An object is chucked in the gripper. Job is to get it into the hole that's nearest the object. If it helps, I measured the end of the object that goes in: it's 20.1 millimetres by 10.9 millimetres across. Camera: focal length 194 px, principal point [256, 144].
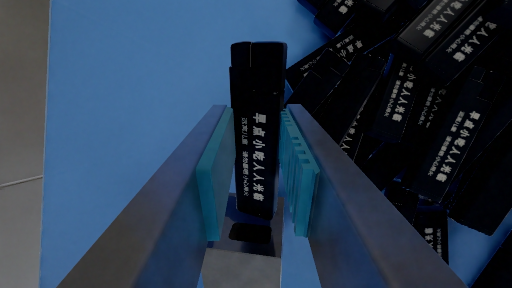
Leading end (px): [256, 209]
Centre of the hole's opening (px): [250, 232]
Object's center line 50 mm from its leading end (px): [257, 118]
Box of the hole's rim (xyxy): [227, 221, 272, 244]
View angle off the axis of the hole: 45.3°
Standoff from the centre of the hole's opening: 9 mm
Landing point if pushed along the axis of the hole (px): [256, 223]
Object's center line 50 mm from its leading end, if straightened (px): [255, 115]
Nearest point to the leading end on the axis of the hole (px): [249, 217]
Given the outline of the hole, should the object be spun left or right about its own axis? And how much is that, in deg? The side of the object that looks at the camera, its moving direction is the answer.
Right, 12.9°
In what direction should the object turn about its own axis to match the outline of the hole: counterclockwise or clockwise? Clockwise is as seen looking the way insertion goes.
Counterclockwise
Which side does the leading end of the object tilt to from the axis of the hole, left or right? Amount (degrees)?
Left, 0.8°
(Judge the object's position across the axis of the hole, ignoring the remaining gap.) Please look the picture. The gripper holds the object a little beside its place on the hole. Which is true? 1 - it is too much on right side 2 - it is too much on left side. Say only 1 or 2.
1
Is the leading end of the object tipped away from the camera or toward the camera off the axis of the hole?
Away
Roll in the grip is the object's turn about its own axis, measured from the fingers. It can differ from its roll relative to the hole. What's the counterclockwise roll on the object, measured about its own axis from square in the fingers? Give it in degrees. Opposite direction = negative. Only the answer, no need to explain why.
-22.6
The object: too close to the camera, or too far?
Too far
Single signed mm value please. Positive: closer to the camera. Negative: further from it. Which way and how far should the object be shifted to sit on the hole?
6
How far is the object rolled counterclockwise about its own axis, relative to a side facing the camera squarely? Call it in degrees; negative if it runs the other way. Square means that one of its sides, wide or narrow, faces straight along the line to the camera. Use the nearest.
-22.2
